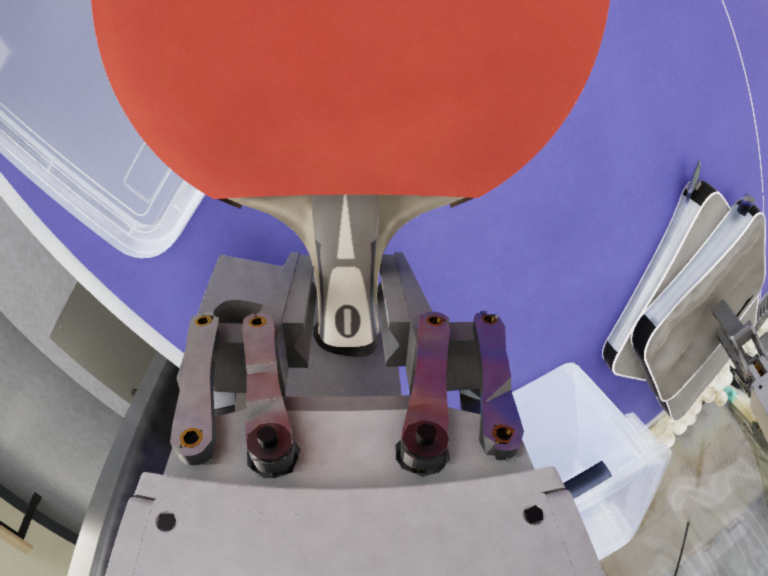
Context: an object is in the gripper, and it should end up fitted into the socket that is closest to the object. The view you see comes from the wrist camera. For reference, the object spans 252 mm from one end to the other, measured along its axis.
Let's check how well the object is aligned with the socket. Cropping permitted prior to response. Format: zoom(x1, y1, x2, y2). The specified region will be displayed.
zoom(250, 100, 540, 390)
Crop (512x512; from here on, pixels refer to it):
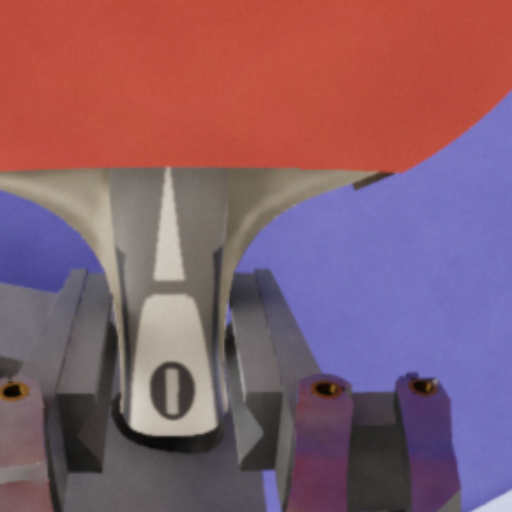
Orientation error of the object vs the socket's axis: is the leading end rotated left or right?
right
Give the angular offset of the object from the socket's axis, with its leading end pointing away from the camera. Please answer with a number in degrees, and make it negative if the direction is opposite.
12
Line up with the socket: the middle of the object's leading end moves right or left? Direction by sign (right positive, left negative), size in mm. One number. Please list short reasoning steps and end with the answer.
Leading end at [173, 405], socket at [169, 417]
Gap along the axis ≈ 6.4 mm
Pushed straight in, it lands at [168, 417]
Its miss has a component of 0.4 px left
Scale that way ≈ 3.01 px/mm
Offset = 0.4 / 3.01 = 0.1 mm
Final answer: 0.1
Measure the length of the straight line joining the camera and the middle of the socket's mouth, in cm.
21.7 cm
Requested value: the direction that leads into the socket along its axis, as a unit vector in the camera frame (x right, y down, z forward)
[-0.31, 0.70, 0.64]
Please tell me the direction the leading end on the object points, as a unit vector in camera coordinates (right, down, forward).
[-0.06, 0.62, 0.78]
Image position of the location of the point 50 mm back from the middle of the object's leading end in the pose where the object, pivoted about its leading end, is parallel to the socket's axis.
[218, 291]
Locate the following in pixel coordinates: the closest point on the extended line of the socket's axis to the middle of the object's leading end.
[174, 405]
